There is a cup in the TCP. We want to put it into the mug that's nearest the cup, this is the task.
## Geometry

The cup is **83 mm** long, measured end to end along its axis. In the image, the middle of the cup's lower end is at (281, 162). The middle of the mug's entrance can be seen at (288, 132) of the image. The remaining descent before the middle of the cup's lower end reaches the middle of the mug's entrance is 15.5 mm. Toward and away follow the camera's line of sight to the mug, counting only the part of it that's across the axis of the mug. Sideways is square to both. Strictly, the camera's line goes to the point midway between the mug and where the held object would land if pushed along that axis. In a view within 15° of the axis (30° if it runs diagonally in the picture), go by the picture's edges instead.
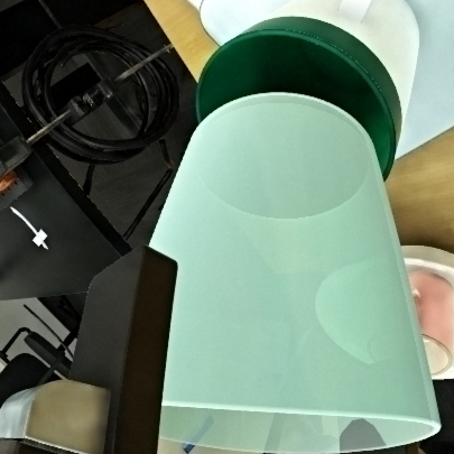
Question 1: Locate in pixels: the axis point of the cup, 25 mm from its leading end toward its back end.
(278, 228)
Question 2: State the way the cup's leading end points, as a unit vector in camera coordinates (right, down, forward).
[0.04, -0.73, 0.68]
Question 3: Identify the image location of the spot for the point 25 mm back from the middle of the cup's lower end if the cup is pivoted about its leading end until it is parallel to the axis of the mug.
(246, 214)
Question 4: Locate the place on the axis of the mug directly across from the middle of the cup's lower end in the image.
(269, 158)
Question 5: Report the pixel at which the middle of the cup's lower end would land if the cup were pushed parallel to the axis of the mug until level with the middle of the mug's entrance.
(299, 136)
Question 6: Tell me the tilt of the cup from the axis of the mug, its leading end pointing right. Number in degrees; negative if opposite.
-23
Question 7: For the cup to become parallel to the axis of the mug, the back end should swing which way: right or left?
Left
